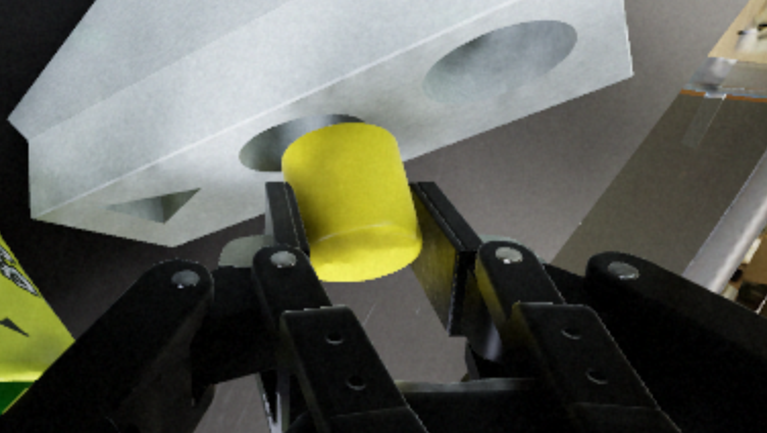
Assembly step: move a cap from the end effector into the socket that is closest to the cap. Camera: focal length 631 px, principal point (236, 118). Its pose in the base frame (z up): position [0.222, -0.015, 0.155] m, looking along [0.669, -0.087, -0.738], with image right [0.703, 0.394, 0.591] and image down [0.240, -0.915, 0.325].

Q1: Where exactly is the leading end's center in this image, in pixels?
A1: (339, 156)
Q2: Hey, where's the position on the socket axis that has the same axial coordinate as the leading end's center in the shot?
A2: (306, 159)
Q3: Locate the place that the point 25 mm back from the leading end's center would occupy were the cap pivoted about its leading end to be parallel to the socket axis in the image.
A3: (363, 247)
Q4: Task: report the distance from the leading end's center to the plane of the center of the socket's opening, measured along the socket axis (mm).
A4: 4 mm
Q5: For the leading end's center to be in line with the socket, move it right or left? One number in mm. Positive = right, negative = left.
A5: -8
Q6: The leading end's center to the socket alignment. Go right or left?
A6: Left
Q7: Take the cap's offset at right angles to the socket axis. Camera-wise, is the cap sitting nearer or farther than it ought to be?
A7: farther
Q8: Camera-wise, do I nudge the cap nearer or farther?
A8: nearer
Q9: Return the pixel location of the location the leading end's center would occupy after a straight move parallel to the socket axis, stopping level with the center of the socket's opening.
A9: (335, 143)
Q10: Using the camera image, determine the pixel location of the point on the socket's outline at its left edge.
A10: (240, 161)
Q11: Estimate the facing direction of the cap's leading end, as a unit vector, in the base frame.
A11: [0.16, 0.65, -0.74]
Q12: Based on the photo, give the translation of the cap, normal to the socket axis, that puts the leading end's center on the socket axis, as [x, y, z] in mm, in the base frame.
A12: [-7.8, -3.8, -3.3]
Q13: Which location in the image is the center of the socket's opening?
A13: (303, 145)
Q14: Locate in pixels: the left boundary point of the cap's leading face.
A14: (282, 167)
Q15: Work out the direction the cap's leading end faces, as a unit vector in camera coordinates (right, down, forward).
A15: [-0.07, -0.80, 0.60]
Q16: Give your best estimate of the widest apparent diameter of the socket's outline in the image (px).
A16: 133 px
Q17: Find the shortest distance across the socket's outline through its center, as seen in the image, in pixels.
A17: 51 px
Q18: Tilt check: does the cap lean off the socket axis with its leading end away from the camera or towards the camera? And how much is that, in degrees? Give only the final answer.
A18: Away, 11°
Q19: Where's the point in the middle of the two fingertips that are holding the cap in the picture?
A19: (346, 212)
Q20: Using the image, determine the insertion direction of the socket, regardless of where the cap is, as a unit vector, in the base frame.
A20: [-0.04, 0.70, -0.71]
